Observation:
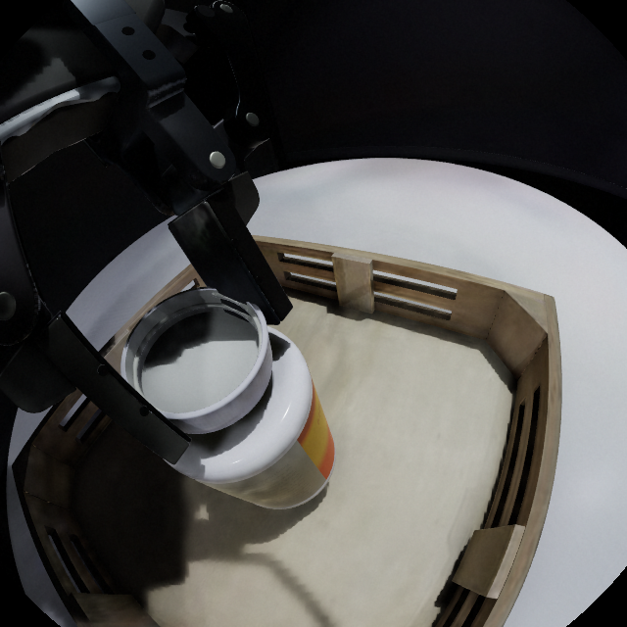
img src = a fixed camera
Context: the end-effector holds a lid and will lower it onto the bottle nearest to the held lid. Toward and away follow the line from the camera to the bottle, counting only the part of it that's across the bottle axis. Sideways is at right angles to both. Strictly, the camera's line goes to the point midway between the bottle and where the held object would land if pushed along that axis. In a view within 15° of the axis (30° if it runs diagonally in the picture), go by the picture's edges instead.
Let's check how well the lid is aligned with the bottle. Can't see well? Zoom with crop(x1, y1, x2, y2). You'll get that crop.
crop(110, 280, 400, 570)
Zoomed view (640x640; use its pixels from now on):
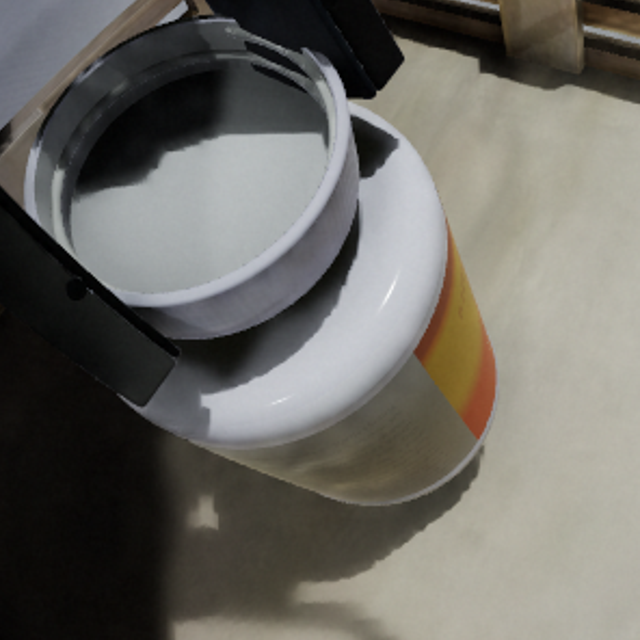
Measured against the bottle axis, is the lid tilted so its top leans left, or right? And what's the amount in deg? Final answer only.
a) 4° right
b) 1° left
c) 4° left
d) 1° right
a
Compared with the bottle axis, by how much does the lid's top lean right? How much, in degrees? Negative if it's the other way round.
4
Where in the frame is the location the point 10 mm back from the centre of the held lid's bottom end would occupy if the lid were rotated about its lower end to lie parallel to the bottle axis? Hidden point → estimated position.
(167, 139)
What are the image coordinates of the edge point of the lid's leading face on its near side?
(298, 301)
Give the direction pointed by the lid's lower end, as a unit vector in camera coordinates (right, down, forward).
[0.02, 0.67, 0.74]
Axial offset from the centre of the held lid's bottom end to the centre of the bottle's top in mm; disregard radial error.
7.7 mm
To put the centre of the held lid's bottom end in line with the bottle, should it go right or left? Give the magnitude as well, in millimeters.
Left, 0.7 mm
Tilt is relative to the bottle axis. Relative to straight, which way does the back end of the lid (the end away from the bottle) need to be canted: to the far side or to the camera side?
Far side
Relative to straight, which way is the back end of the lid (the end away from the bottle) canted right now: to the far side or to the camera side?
Camera side
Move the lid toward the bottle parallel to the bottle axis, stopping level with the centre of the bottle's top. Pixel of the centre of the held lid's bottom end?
(232, 223)
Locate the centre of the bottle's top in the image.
(231, 230)
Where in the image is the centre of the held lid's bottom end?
(206, 190)
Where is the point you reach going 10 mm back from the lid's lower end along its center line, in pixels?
(177, 143)
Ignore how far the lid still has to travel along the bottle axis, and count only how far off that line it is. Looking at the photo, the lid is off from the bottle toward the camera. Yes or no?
No
